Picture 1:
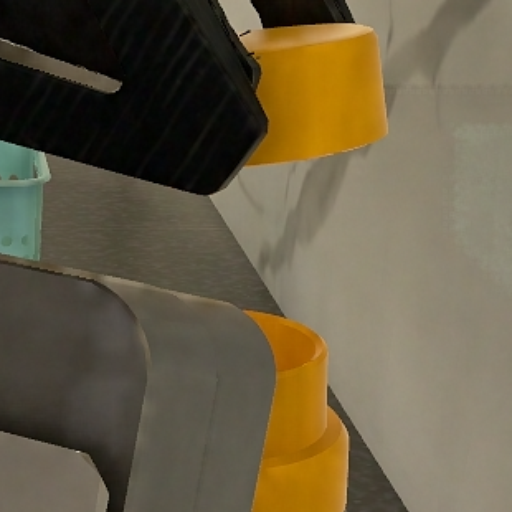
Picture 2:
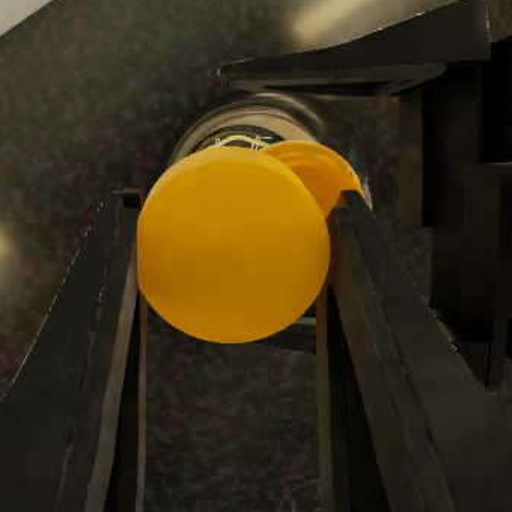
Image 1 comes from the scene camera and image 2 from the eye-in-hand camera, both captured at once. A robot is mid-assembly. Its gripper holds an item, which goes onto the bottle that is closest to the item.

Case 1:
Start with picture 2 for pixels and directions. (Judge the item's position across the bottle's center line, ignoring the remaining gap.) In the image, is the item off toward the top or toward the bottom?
Bottom
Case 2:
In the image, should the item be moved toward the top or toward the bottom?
Top
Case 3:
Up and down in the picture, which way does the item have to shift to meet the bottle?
Up
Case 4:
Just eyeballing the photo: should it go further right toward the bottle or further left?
It should go further right.
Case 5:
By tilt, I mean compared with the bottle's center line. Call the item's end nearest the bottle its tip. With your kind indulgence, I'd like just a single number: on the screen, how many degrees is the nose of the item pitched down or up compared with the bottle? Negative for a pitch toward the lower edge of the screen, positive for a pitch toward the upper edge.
+11°
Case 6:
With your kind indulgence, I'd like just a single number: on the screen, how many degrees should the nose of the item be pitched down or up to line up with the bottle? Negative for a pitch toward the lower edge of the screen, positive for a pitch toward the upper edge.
-11°
